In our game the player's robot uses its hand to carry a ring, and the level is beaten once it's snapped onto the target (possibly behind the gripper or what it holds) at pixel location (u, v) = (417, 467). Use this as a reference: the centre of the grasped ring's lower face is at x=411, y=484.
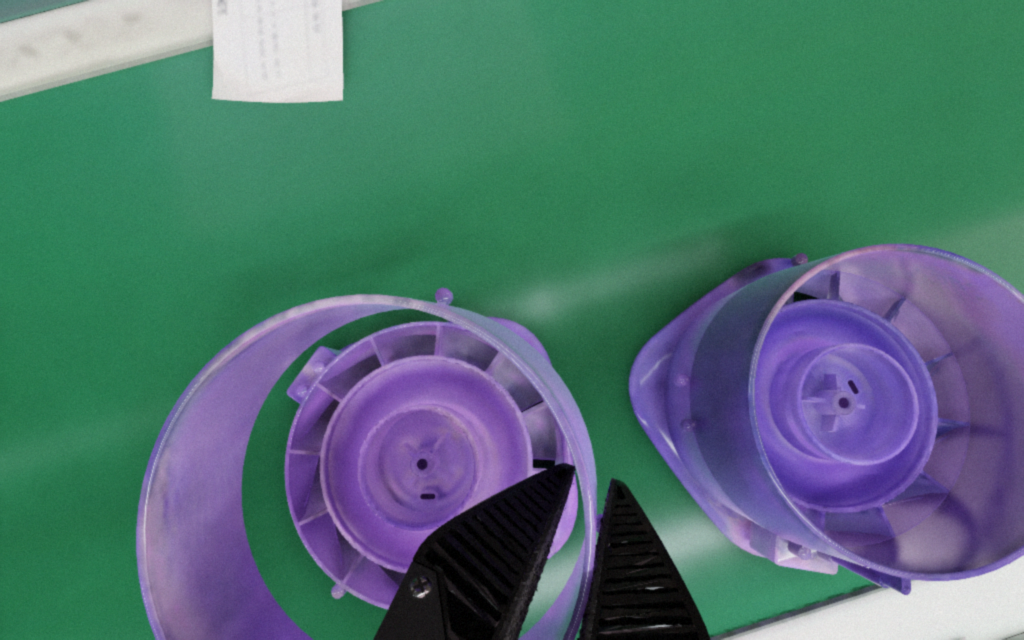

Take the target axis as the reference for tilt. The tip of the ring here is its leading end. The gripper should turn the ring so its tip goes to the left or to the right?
So the tip goes to the left.
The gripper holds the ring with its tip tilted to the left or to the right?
The tip is tilted to the right.
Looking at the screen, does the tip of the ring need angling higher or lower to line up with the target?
Lower
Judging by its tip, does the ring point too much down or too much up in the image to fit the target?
up
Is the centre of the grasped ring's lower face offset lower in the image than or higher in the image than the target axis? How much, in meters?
0.0014 m lower
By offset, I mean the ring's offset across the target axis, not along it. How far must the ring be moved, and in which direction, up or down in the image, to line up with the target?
1.4 mm up
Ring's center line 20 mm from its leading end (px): x=393, y=498
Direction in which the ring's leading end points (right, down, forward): [0.07, 0.10, 0.99]
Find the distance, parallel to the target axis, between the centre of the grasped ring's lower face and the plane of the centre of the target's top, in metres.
Can't tell exactly when looking along the axis: roughly 0.0240 to 0.0460 m. A look from the side would help.
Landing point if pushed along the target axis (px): x=427, y=470
